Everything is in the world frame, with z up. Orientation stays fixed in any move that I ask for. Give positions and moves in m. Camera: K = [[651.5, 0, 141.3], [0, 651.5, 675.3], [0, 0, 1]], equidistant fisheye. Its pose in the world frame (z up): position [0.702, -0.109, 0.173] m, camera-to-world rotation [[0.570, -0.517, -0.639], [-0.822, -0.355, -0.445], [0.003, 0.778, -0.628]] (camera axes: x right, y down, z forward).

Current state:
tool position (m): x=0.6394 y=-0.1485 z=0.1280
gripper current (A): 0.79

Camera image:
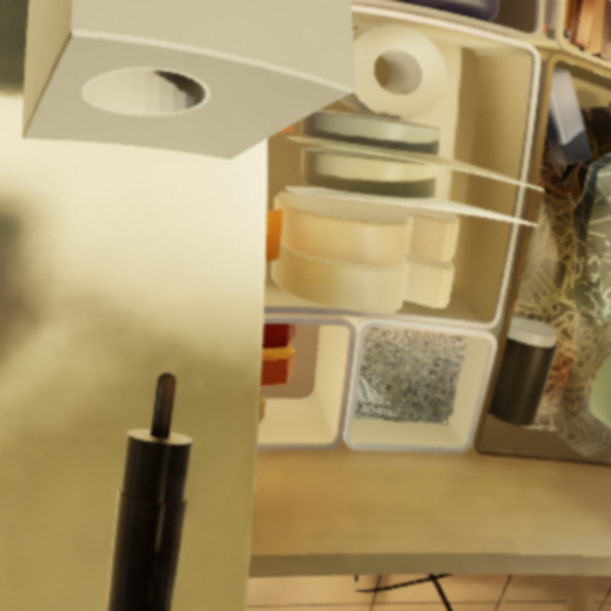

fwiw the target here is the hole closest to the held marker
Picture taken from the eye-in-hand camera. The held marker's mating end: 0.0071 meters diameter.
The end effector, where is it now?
x=0.6394 y=-0.1485 z=0.1280

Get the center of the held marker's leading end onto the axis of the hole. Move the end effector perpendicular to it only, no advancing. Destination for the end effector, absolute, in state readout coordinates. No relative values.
x=0.6364 y=-0.1475 z=0.1239
